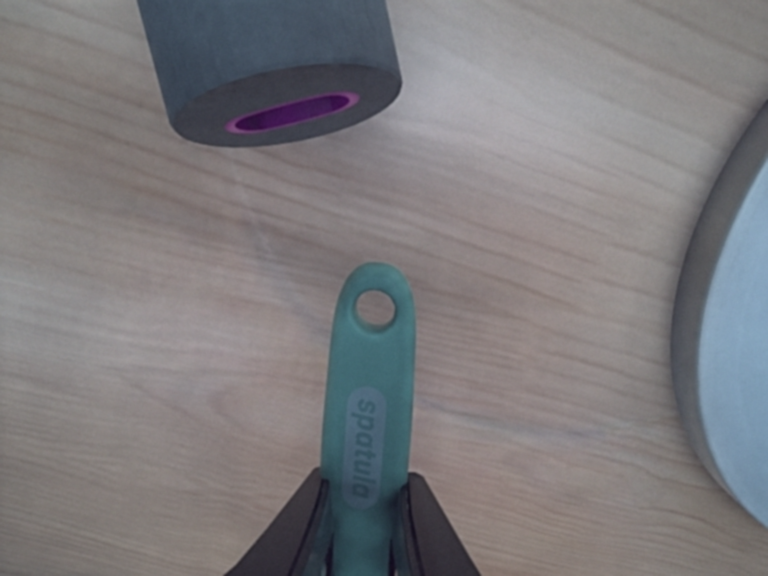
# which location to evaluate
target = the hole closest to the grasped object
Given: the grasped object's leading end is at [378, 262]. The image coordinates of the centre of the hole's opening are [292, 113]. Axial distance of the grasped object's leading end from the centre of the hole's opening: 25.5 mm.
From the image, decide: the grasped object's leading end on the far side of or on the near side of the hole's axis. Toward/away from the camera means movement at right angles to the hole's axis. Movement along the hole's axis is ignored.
far side
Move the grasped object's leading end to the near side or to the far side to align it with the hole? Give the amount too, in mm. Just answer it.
near side, 6.9 mm
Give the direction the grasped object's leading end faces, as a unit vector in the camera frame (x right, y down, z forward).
[0.07, -0.98, -0.21]
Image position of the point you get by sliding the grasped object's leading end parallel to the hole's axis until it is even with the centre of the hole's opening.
[345, 115]
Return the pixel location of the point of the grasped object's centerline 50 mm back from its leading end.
[362, 509]
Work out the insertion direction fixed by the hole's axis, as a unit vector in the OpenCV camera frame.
[-0.22, -0.97, -0.11]
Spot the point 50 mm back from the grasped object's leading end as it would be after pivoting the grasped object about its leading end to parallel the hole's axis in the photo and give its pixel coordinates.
[436, 521]
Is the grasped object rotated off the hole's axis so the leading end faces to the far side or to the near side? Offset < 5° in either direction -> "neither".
near side
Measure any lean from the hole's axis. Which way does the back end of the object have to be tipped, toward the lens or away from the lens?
Toward the lens
